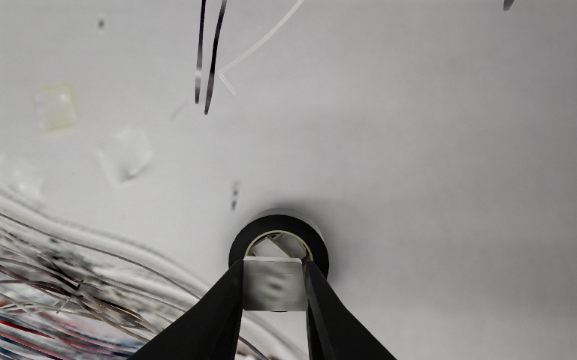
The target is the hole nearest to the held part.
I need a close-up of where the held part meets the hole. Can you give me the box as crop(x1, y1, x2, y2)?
crop(170, 180, 330, 340)
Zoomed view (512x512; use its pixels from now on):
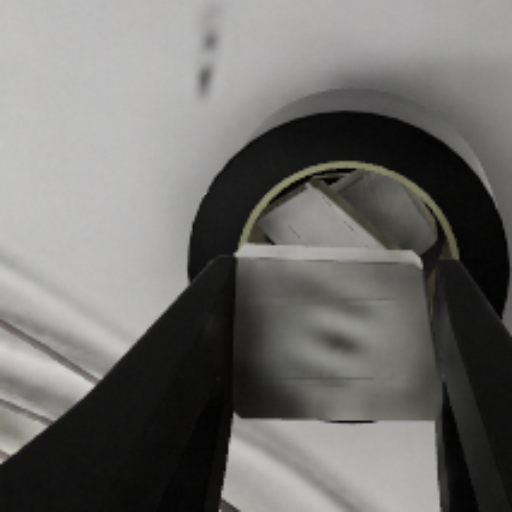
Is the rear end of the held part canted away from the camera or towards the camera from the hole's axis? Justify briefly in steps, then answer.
If it were straight, the held part would be seen about 28° from end-on
It's seen about 16° from end-on
Its rear end leans 28 - 16 = 12° towards the camera, so its leading end points away from the camera
Answer: towards
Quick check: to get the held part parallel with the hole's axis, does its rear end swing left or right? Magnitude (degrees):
0°
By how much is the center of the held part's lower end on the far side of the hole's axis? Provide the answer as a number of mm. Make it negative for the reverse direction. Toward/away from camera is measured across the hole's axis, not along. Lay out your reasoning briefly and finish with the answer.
Leading end at (338, 319), hole at (347, 271)
Gap along the axis ≈ 25.0 mm
Pushed straight in, it lands at (350, 246)
Its miss has a component of 24.7 px towards the camera
Scale that way ≈ 5.5 px/mm
Offset = 24.7 / 5.5 = 4.5 mm
Answer: -4.5
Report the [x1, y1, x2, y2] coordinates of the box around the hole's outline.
[244, 167, 453, 370]
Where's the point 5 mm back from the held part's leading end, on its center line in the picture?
(336, 330)
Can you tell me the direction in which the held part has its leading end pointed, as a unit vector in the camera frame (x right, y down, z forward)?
[-0.01, 0.13, 0.99]
